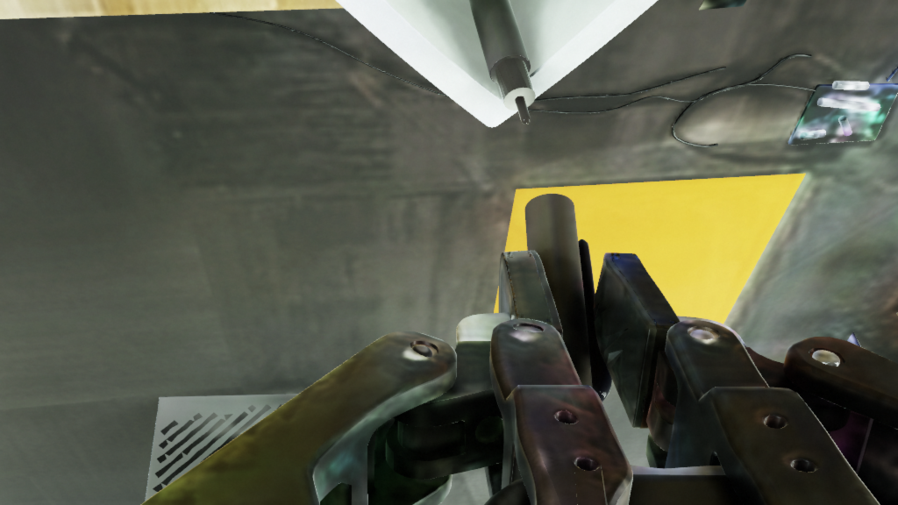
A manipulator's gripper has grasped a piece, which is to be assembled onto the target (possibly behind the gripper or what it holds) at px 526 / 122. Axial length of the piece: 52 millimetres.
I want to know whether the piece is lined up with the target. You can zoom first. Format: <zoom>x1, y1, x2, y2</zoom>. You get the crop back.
<zoom>390, 60, 680, 350</zoom>
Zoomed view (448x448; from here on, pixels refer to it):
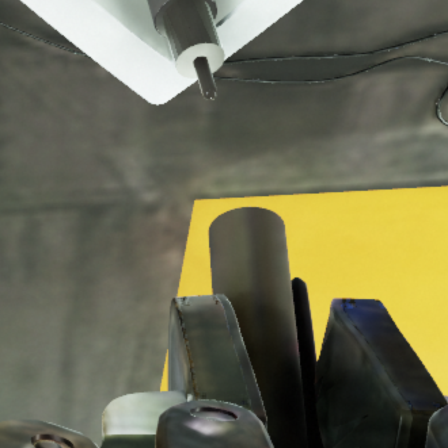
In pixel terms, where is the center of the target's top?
[211, 96]
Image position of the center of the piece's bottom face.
[246, 228]
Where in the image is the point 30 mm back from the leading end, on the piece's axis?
[261, 391]
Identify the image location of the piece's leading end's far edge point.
[254, 248]
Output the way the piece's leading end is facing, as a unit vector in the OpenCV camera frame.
[0.00, -0.84, 0.54]
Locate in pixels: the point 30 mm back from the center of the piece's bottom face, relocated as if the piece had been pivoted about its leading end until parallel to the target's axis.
[292, 371]
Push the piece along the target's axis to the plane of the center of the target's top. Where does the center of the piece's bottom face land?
[209, 114]
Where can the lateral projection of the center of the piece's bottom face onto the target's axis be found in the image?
[249, 210]
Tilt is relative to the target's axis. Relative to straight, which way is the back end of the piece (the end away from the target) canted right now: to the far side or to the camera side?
Far side
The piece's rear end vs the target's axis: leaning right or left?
left
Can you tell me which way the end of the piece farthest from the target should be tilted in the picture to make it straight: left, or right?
Right
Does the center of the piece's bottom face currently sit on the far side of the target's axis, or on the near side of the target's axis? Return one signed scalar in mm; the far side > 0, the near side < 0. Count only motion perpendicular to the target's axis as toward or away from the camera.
4
